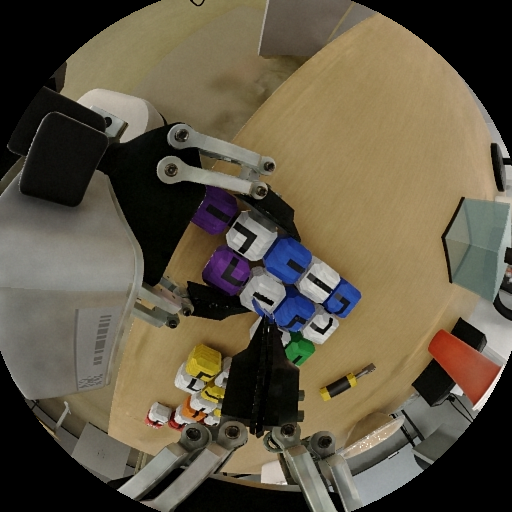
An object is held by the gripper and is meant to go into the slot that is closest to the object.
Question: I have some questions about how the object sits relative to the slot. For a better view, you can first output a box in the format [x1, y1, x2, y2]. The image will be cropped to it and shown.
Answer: [210, 260, 310, 360]
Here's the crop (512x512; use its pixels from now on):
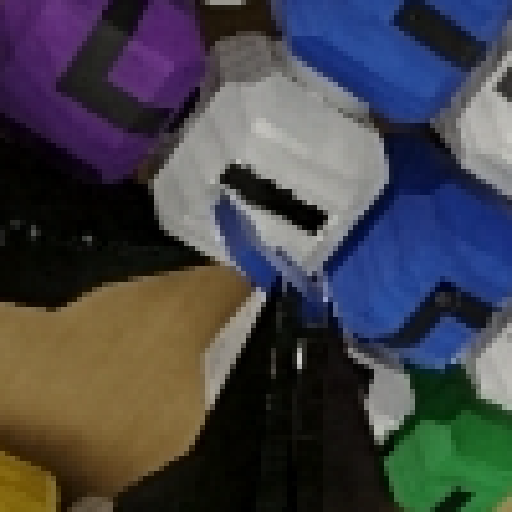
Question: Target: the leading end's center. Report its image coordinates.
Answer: [254, 233]
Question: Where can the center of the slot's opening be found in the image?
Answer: [275, 201]
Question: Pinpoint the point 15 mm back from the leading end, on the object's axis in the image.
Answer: [275, 273]
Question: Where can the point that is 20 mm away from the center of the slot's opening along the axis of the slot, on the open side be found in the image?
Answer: [296, 275]
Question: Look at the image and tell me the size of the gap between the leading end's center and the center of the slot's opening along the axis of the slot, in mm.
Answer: 3 mm
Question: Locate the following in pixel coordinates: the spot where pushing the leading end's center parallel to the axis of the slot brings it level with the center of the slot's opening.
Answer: [252, 223]
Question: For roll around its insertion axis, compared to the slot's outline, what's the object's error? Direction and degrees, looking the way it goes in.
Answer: Clockwise 13.0°
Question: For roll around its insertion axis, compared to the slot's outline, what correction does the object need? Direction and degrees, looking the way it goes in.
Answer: Counterclockwise 13.0°
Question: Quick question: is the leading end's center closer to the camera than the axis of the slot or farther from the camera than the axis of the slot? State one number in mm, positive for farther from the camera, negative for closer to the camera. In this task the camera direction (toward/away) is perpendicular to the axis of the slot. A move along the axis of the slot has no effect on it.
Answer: +3
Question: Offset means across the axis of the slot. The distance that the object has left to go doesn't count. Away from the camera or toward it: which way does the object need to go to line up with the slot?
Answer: toward
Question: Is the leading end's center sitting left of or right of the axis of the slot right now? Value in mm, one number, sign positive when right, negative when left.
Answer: -4
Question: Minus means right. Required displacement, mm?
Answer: -4 mm
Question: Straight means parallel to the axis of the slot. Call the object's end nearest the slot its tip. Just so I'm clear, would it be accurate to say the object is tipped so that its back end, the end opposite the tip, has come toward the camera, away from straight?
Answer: Yes
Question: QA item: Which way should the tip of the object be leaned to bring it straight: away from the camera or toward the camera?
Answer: The tip should be leaned 8.6° toward the camera.
